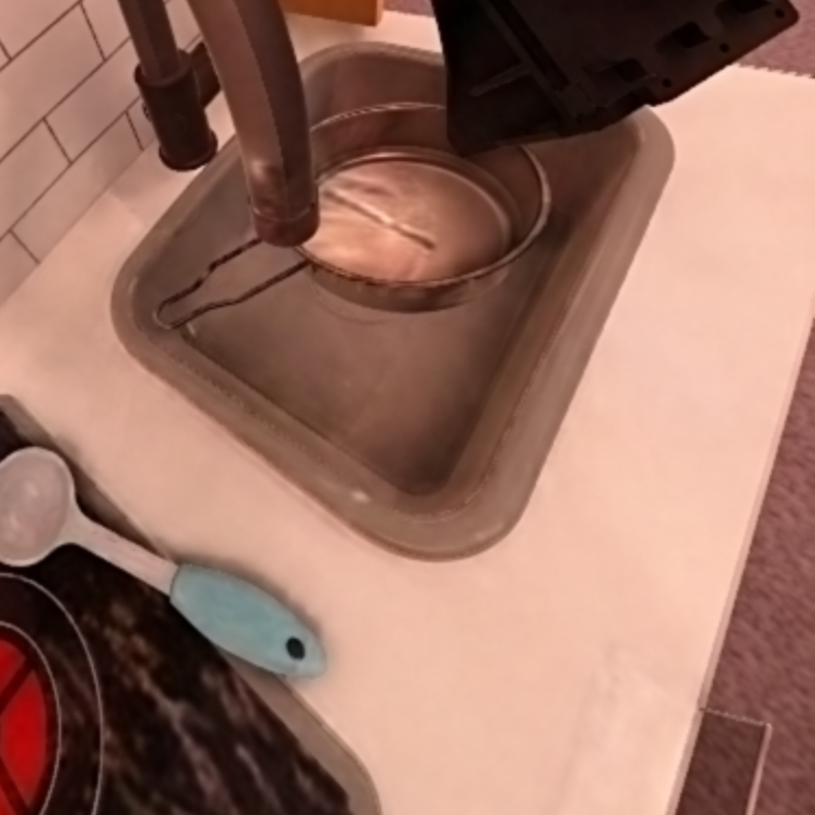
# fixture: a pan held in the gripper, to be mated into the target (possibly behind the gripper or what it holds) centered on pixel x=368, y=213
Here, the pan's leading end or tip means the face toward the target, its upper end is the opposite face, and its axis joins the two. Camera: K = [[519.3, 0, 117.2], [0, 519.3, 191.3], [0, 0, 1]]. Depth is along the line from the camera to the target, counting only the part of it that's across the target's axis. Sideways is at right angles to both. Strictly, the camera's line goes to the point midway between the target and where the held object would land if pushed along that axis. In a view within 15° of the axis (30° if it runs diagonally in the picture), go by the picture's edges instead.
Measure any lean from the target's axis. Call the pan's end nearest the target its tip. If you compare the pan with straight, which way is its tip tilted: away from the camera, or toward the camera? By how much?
Toward the camera, 4 degrees
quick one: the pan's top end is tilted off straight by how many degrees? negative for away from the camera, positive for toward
-4°
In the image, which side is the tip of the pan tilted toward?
Right
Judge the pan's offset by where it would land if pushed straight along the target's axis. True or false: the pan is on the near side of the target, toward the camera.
True
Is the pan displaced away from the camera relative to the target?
No
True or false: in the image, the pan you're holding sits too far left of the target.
False
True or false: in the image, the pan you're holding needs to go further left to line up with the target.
True
